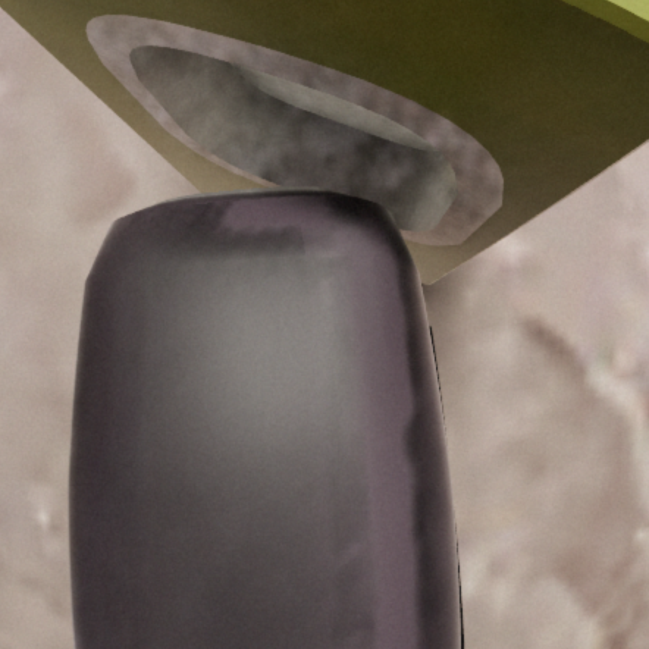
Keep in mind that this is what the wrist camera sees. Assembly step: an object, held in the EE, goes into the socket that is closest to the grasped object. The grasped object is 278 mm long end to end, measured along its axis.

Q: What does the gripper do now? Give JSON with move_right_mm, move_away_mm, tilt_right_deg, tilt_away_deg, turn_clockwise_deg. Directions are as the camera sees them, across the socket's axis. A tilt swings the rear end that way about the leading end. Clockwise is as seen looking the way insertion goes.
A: {"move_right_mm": 0.1, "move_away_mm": 0.0, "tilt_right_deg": -24, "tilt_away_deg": 12, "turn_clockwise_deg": 0}
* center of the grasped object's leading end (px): (261, 231)
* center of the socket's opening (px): (296, 154)
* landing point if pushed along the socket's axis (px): (295, 154)
